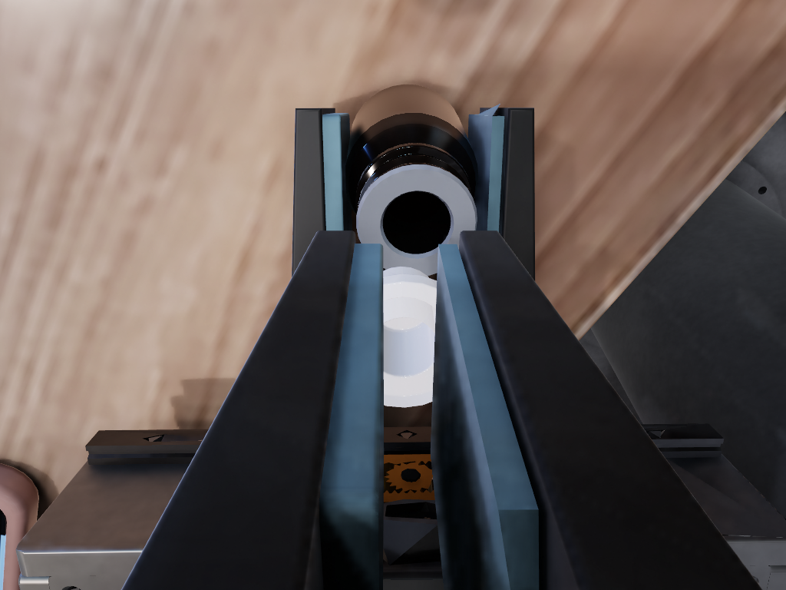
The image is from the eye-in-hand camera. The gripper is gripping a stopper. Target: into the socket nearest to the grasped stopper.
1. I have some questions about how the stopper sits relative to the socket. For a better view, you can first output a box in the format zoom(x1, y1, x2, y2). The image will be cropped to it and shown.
zoom(230, 180, 500, 450)
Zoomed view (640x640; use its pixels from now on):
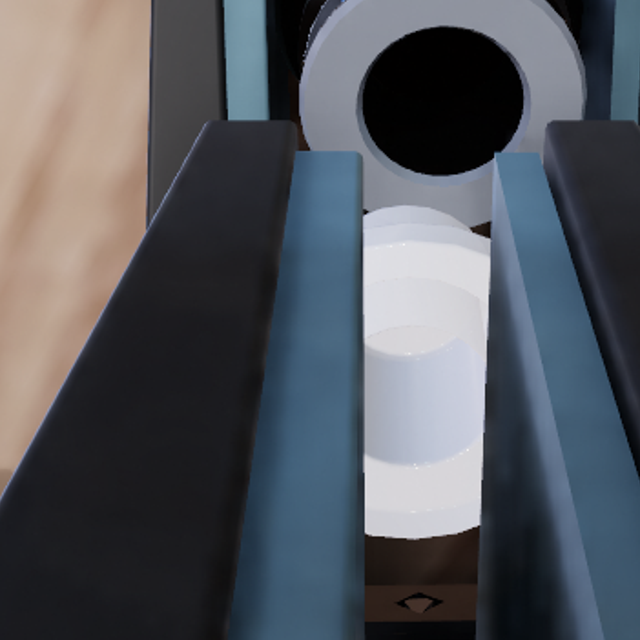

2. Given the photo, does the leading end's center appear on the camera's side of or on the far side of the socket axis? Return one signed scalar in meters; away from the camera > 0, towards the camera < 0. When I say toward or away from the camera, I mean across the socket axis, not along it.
0.0028

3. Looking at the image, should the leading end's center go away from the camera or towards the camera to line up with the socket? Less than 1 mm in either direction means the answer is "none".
Towards
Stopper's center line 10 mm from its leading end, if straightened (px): (412, 386)
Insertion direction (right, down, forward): [-0.02, -0.51, 0.86]

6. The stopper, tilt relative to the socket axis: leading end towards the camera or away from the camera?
Away

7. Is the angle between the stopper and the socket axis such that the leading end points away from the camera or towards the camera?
Away

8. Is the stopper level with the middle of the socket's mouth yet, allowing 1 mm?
No
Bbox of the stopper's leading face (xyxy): [316, 203, 495, 362]
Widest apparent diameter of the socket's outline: 166 px
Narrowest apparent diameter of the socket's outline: 151 px
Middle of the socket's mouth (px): (443, 108)
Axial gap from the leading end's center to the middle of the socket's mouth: 0.0176 m
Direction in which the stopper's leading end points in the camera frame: [-0.01, -0.44, 0.90]
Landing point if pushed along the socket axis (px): (397, 150)
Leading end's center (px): (405, 284)

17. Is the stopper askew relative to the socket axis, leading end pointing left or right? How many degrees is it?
0°
